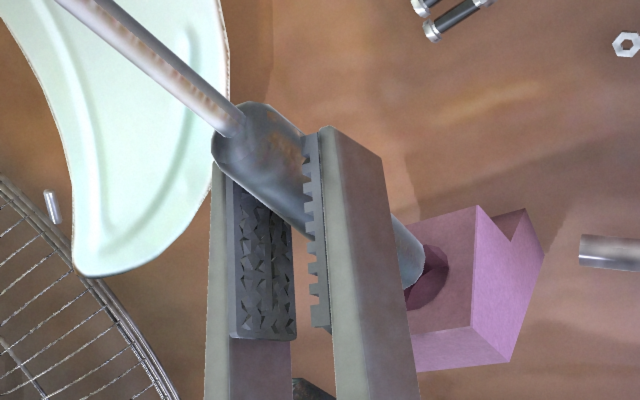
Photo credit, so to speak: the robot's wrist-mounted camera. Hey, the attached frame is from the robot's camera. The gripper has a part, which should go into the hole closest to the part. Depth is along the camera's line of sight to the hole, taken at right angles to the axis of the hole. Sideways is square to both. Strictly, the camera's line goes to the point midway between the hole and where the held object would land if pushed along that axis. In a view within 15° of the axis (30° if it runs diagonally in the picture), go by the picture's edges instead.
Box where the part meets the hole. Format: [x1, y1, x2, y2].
[340, 220, 490, 370]
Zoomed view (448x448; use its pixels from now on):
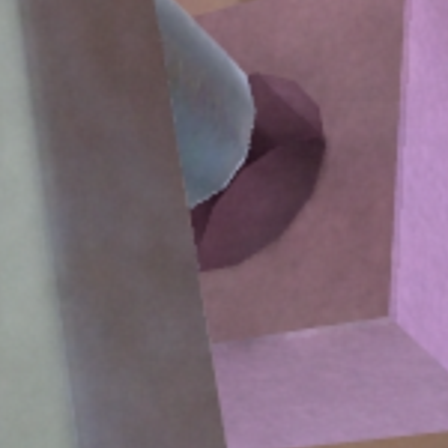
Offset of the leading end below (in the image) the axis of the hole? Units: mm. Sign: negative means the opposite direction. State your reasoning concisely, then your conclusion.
Leading end at x=181, y=136, hole at x=225, y=170
Gap along the axis ≈ 7.9 mm
Pushed straight in, it lands at x=224, y=175
Its miss has a component of 4.2 px down in the image
Scale that way ≈ 9.96 px/mm
Offset = 4.2 / 9.96 = 0.4 mm
=> 0.4
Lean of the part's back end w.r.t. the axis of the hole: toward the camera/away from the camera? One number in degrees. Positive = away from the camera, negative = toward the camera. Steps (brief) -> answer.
If it were straight, the part would be seen about 47° from end-on
It's seen about 32° from end-on
Its back end leans 47 - 32 = 15° toward the camera, so its leading end points away from the camera
=> -15
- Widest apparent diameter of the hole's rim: 224 px
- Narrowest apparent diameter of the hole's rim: 161 px
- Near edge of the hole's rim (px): x=288, y=228
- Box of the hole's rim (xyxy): [131, 73, 326, 272]
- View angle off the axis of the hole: 46°
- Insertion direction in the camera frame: [0.62, 0.56, 0.55]
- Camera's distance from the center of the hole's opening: 18.7 cm
